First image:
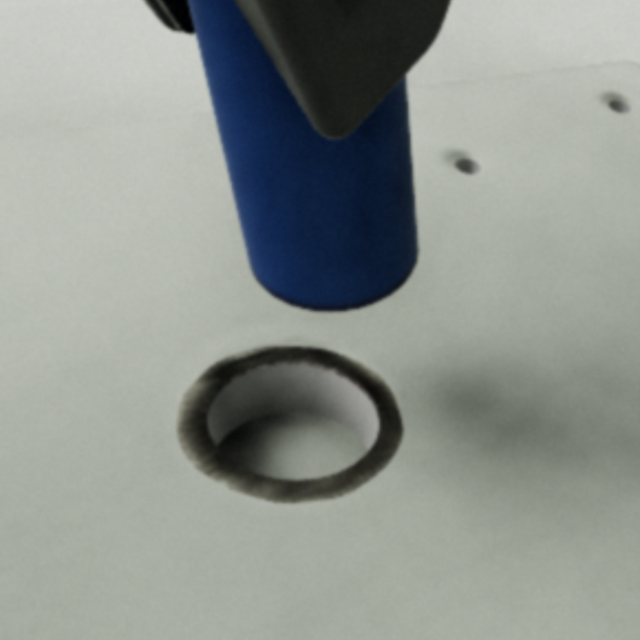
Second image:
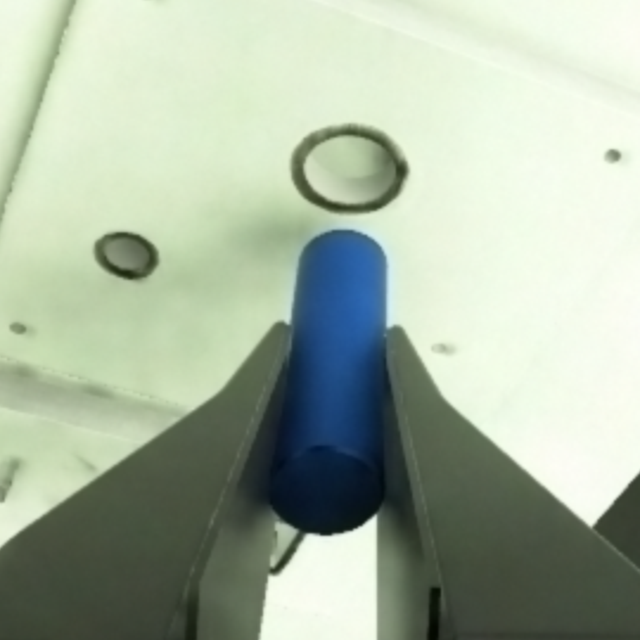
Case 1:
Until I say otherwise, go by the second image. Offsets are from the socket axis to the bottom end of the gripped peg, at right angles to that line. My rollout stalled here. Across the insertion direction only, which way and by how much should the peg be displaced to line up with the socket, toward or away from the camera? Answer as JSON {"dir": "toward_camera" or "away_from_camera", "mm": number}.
{"dir": "toward_camera", "mm": 4.8}

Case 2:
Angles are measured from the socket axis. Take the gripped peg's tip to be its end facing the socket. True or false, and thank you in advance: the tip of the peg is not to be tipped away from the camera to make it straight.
True

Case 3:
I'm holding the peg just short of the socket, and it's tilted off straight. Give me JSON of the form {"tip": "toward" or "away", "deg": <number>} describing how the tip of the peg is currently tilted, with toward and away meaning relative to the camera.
{"tip": "away", "deg": 10}
